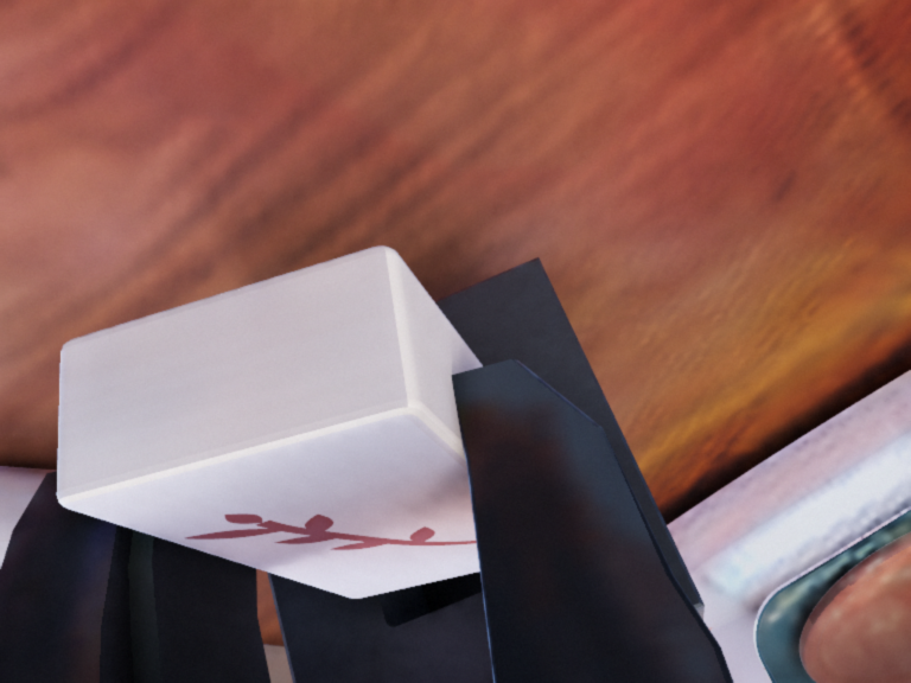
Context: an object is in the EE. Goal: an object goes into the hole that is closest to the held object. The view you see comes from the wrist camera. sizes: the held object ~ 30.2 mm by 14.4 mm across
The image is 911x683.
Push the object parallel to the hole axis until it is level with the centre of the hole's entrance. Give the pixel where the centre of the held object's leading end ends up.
(465, 542)

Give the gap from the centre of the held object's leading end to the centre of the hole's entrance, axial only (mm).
9.8 mm

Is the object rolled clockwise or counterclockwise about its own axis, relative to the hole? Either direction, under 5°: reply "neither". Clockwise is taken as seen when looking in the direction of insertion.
Clockwise

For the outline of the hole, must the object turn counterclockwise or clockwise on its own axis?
Counterclockwise

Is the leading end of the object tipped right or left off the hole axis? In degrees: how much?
Right, 4°

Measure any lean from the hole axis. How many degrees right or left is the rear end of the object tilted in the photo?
4° left.

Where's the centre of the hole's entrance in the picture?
(475, 532)

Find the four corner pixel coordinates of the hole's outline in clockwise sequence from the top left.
(356, 522), (557, 440), (601, 542), (388, 630)

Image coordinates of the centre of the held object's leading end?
(450, 524)

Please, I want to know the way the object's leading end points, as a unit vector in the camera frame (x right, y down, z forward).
[0.29, 0.37, 0.88]

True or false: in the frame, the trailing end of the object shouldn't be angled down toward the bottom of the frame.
True

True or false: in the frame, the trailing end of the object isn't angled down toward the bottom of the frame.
False

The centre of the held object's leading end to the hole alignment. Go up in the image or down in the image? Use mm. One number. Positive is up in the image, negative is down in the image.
1.4

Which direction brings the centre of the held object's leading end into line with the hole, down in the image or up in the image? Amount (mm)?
Up, 1.4 mm

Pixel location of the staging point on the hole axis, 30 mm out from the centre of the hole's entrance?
(422, 465)
